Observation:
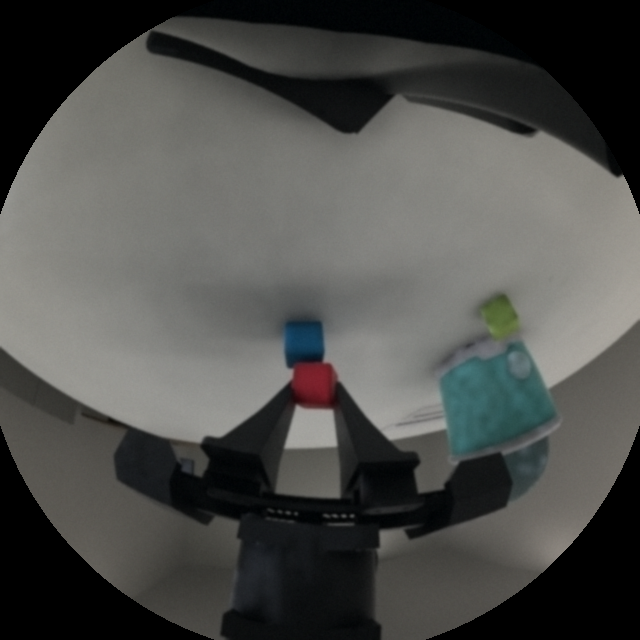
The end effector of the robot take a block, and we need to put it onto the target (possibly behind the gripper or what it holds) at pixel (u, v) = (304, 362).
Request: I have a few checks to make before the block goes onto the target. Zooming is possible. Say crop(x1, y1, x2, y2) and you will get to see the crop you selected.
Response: crop(260, 320, 360, 420)
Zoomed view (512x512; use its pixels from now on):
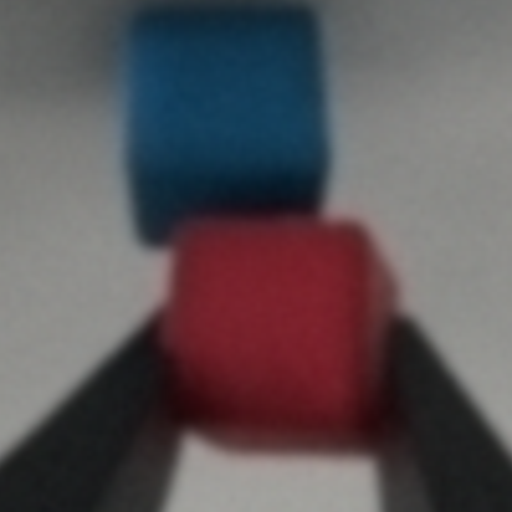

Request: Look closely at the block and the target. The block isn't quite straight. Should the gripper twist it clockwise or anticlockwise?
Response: clockwise

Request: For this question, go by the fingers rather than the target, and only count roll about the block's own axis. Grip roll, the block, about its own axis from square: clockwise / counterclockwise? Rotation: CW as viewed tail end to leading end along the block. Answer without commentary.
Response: counterclockwise

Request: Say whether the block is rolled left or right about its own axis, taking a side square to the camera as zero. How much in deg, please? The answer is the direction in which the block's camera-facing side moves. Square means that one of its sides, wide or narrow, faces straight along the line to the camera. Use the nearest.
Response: 16 degrees left

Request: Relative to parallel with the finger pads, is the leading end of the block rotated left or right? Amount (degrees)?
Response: 0 degrees

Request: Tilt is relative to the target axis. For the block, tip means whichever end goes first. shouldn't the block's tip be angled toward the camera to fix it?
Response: no

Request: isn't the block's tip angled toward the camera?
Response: yes

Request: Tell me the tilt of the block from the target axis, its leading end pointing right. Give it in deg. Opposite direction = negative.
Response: 7

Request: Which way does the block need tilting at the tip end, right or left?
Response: Left
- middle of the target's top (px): x=228, y=217
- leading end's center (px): x=293, y=248
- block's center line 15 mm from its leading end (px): x=284, y=358
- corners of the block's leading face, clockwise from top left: x=172, y=215, x=365, y=211, x=402, y=275, x=233, y=277
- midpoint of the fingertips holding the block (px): x=305, y=326
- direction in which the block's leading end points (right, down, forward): [0.07, -0.86, 0.50]
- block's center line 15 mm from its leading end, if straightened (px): x=300, y=356
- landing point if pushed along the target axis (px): x=291, y=215
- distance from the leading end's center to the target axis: 8 mm
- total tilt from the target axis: 9 degrees
